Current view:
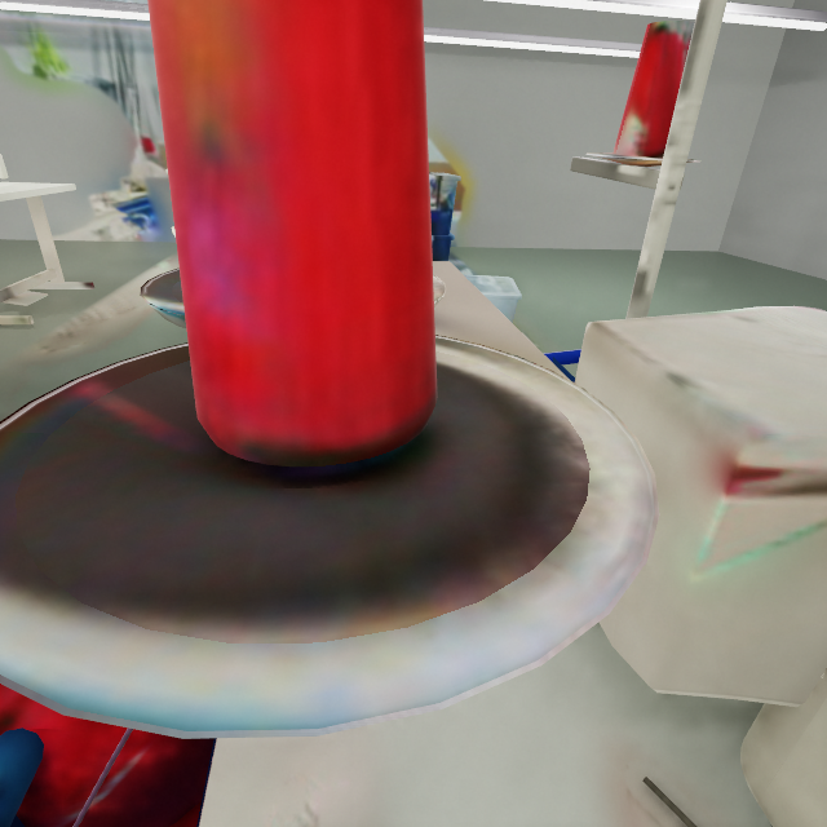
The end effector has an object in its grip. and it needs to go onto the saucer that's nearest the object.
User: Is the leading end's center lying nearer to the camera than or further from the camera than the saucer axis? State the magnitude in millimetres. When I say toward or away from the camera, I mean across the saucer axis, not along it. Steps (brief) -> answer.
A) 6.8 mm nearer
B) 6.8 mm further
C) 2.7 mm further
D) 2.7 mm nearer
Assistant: Leading end at (322, 413), saucer at (326, 424)
Gap along the axis ≈ 4.3 mm
Pushed straight on, it lands at (323, 431)
Its miss has a component of 6.1 px nearer to the camera
Scale that way ≈ 2.27 px/mm
Offset = 6.1 / 2.27 = 2.7 mm
=> D

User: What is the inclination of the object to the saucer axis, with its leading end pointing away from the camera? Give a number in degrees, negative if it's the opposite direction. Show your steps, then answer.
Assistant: If it were straight, the object would be seen about 63° from end-on
It's seen about 66° from end-on
Its back end leans 66 - 63 = 3° further from the camera, so its leading end points nearer to the camera
=> -3

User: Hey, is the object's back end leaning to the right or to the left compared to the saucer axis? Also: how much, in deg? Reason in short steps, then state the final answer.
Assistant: Leading end at (322, 413)
50 mm back along its center line: (301, 138)
If it were straight, that would be at (308, 137)
The difference has a component of 7.0 px to the left
At about 6.24 px/mm, that's 7.0 / 6.24 = 1.1 mm
Its back end leans asin(1.1 / 50) = 1° that way, so its leading end points to the right
=> 1 deg left

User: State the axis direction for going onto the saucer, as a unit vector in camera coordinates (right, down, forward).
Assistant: [-0.04, 0.89, 0.46]

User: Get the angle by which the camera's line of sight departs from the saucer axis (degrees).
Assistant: 61
